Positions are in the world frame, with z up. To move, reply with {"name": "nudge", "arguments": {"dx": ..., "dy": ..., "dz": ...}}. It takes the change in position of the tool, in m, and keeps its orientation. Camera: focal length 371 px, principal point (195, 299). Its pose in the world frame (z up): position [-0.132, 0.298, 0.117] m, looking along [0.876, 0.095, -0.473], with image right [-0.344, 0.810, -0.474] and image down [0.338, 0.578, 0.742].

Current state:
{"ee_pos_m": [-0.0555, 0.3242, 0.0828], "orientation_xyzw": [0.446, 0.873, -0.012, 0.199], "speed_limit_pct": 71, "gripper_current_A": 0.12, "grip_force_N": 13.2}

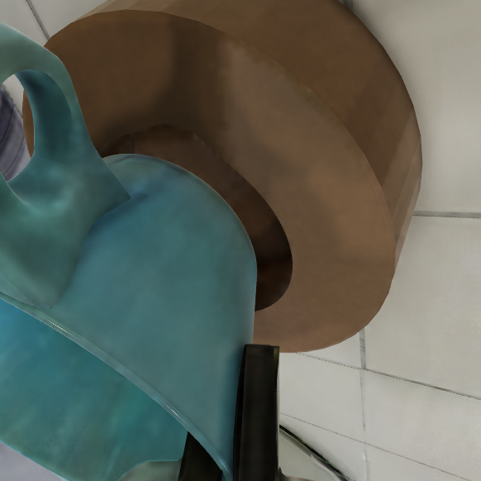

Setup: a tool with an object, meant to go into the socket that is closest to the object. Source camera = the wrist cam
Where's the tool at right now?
[-0.0555, 0.3242, 0.0828]

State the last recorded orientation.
[0.446, 0.873, -0.012, 0.199]

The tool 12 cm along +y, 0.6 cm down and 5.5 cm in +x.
{"name": "nudge", "arguments": {"dx": 0.0550, "dy": 0.1200, "dz": -0.0060}}

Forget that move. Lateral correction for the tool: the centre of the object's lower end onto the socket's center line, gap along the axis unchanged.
{"name": "nudge", "arguments": {"dx": 0.0054, "dy": 0.0039, "dz": 0.0000}}
